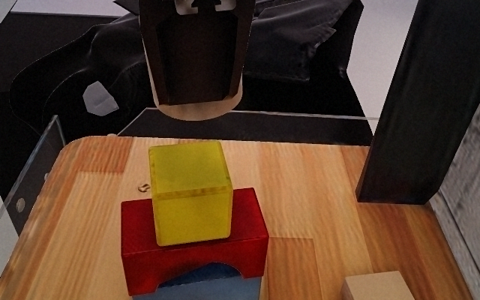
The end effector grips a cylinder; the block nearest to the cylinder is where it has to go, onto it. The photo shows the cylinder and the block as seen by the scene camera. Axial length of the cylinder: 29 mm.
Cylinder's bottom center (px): [198, 95]
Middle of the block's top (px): [188, 164]
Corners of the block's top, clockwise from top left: [147, 145], [219, 137], [233, 186], [152, 196]
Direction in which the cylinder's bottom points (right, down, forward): [0.03, 0.76, 0.65]
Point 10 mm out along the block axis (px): [188, 144]
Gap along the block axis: 32 mm
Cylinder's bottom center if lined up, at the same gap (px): [185, 92]
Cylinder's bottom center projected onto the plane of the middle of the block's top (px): [200, 167]
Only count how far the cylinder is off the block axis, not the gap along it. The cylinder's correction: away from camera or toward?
Away from the camera.
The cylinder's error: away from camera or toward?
Toward the camera.
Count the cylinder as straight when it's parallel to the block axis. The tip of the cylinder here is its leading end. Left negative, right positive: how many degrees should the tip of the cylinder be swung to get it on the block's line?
-4°
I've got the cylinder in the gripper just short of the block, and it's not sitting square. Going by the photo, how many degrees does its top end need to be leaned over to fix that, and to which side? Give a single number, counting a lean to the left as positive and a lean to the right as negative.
-4°
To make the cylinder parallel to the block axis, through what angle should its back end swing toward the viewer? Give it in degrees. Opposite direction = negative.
0
